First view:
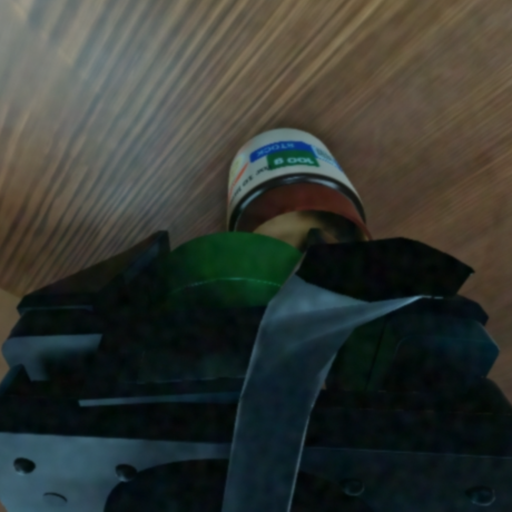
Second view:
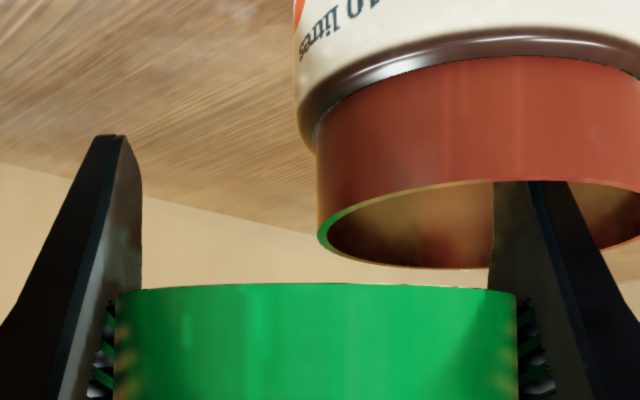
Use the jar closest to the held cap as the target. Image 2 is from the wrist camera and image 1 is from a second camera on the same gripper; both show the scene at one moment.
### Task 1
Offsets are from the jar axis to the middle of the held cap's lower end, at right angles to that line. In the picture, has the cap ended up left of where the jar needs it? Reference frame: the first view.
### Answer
Yes
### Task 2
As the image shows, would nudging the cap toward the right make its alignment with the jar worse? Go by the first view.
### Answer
No
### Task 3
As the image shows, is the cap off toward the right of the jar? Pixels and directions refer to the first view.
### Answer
No
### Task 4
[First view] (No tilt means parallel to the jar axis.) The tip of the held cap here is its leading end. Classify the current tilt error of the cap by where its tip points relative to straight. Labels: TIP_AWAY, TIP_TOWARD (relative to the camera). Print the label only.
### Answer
TIP_TOWARD
